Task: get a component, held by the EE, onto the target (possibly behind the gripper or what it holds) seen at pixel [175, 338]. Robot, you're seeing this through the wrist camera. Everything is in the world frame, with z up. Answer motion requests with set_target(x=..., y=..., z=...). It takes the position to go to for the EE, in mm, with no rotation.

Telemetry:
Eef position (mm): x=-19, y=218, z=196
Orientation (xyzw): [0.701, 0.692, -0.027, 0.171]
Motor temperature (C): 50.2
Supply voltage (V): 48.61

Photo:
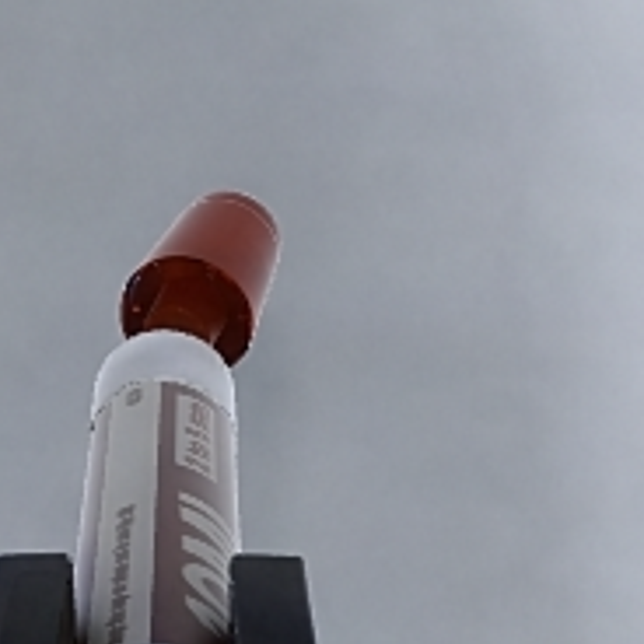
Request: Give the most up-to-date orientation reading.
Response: [0.701, 0.692, -0.027, 0.171]
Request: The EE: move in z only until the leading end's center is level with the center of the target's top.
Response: set_target(x=-19, y=218, z=187)
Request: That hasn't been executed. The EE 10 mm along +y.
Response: set_target(x=-19, y=228, z=196)
